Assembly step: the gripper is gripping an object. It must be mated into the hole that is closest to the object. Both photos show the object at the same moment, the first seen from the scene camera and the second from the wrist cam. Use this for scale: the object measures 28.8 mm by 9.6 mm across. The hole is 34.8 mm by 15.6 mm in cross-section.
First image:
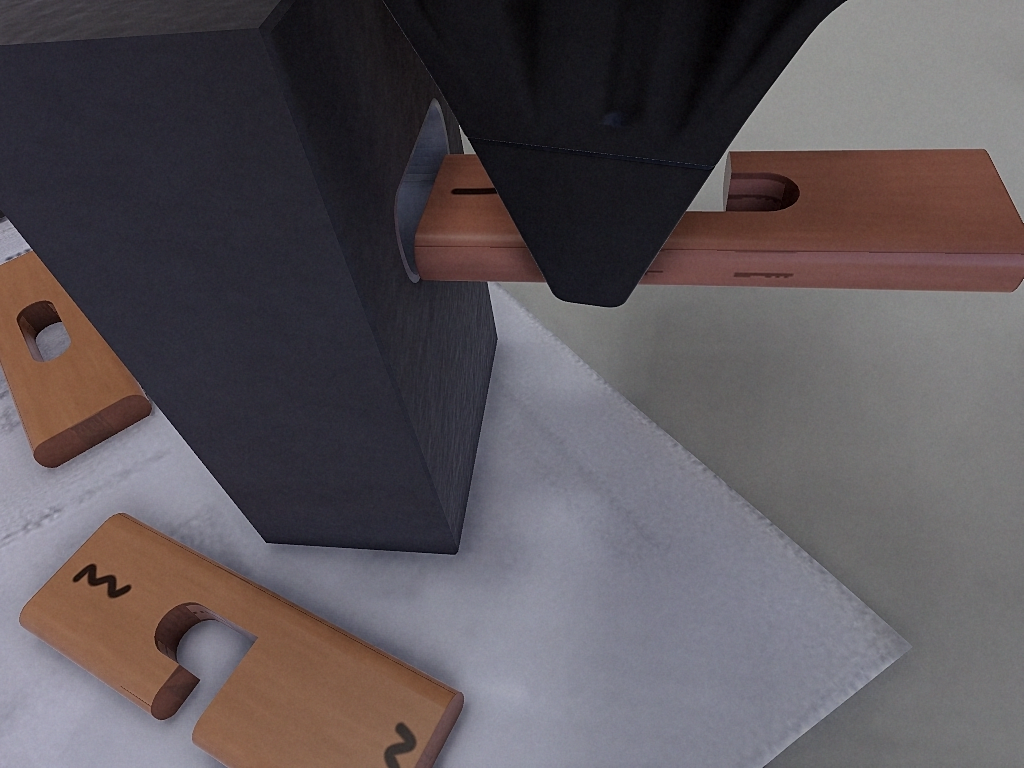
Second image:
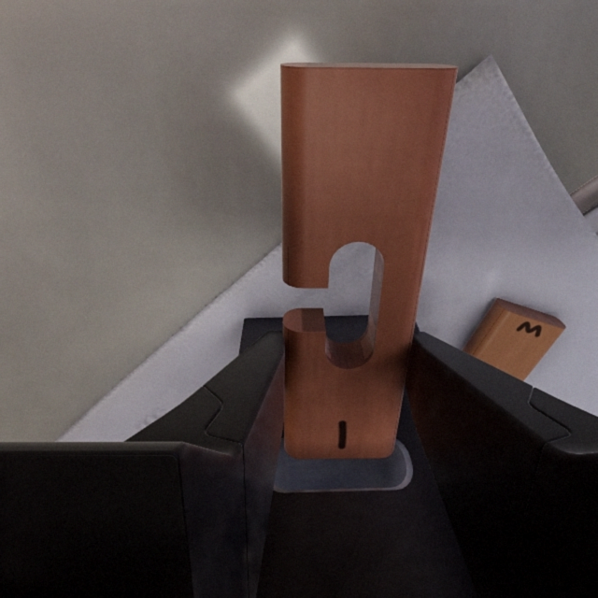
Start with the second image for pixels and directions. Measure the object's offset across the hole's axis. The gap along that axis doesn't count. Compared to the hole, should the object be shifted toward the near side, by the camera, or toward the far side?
Toward the near side, 5.1 mm.

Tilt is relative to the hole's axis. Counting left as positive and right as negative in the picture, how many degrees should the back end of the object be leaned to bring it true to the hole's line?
1.6°
